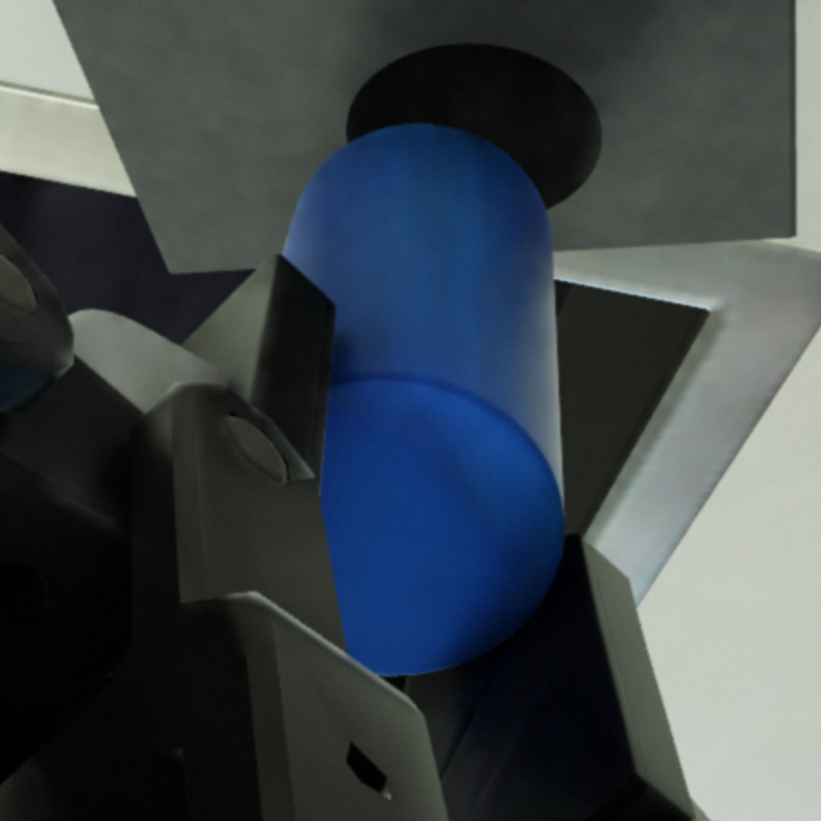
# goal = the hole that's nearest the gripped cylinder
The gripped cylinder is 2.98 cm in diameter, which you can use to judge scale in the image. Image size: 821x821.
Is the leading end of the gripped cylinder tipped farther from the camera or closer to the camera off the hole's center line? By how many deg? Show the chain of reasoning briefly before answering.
If it were straight, the gripped cylinder would be seen about 49° from end-on
It's seen about 23° from end-on
Its back end leans 49 - 23 = 26° closer to the camera, so its leading end points farther from the camera
Answer: Farther, 26°

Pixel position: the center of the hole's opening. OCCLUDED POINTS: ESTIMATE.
(473, 138)

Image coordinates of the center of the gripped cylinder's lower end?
(421, 245)

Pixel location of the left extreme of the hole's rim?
(346, 128)

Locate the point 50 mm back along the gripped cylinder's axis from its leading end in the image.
(396, 466)

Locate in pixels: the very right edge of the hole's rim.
(601, 148)

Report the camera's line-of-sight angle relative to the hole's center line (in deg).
45°

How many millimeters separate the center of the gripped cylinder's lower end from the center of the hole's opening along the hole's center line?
17.2 mm

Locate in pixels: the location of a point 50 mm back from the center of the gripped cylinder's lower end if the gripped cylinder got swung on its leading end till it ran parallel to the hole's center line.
(385, 638)

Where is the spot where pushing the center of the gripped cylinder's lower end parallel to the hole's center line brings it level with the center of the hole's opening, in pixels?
(431, 137)

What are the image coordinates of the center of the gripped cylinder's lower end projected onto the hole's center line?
(466, 246)
